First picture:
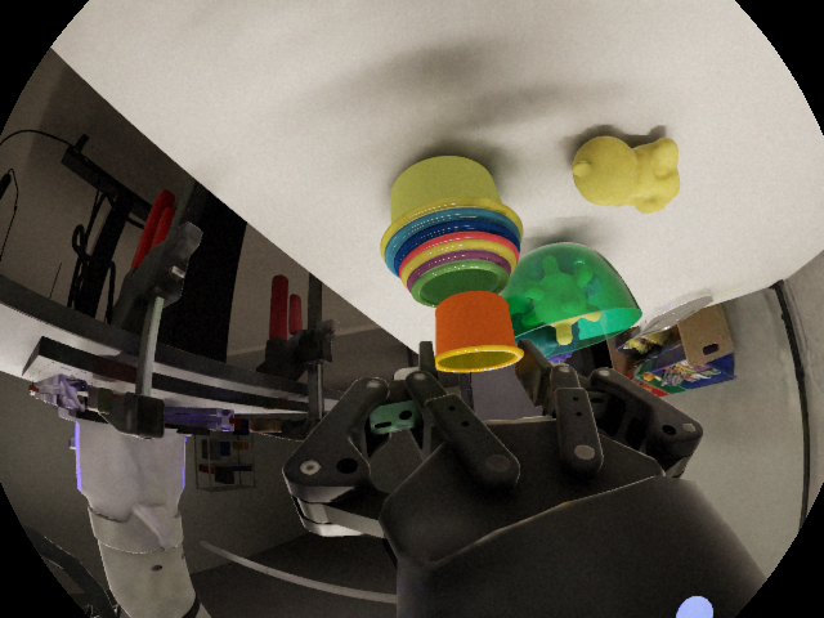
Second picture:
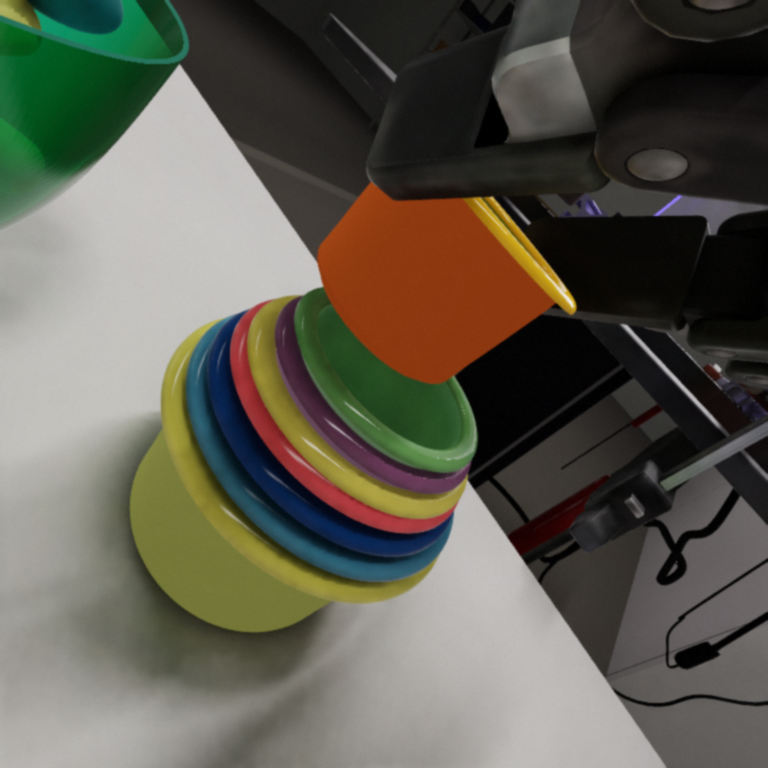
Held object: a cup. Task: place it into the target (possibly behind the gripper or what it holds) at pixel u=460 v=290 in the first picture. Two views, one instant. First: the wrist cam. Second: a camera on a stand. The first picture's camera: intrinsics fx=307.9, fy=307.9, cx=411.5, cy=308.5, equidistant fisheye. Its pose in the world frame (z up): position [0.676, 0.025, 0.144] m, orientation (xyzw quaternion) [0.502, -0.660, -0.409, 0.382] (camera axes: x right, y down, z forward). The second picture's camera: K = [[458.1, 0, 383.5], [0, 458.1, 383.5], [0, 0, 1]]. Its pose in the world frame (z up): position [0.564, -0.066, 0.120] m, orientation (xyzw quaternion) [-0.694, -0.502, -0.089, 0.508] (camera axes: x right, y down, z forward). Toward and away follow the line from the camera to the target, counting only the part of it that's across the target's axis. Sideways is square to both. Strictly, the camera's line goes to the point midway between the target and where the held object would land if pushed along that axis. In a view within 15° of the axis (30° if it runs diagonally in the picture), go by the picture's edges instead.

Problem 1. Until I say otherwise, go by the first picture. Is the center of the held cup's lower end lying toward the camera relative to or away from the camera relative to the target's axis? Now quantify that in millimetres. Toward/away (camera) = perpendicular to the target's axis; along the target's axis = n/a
Away, 10 mm
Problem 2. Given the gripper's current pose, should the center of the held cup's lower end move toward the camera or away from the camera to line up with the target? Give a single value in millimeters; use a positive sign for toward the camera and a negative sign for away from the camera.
10
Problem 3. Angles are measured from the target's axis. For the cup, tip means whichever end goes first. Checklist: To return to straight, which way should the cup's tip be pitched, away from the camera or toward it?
The tip should be pitched 3° toward the camera.
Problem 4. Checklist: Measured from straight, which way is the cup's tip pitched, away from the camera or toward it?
The tip is pitched 3° away from the camera.
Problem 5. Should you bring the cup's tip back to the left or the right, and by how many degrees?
The left, 3°
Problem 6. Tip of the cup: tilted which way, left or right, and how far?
3° to the right
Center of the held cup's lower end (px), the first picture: (471, 305)
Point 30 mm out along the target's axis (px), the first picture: (469, 342)
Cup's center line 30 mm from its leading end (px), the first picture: (476, 355)
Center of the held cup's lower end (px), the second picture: (381, 317)
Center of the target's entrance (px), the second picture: (398, 367)
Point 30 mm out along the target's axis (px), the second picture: (491, 276)
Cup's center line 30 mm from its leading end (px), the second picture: (482, 223)
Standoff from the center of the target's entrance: 6 mm
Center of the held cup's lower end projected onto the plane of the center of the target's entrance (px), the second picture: (366, 333)
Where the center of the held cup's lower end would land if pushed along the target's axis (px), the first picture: (469, 296)
